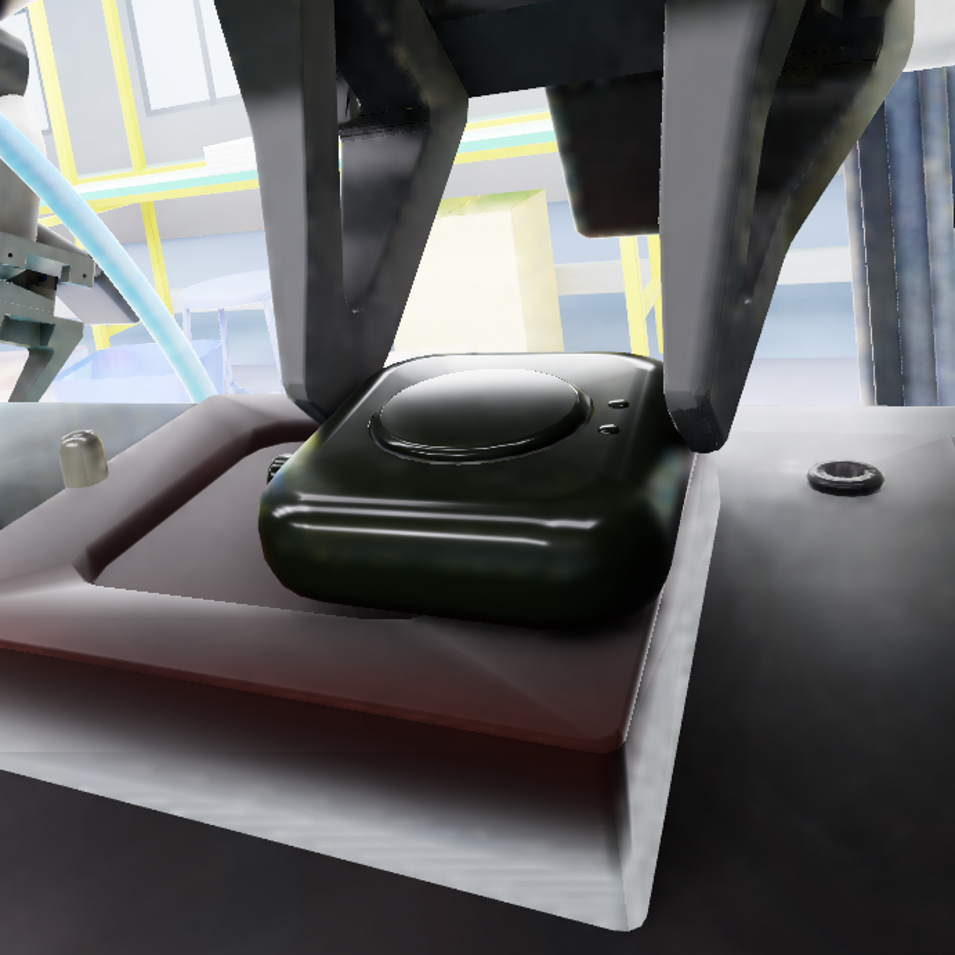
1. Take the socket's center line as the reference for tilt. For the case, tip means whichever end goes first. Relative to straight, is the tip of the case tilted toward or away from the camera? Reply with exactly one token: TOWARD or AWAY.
AWAY
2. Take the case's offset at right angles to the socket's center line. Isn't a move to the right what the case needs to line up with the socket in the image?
No
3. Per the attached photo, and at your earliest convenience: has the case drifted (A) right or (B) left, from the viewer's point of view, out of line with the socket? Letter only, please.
A
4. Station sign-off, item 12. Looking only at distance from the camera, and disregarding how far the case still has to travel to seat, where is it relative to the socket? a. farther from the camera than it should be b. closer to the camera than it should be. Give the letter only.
b
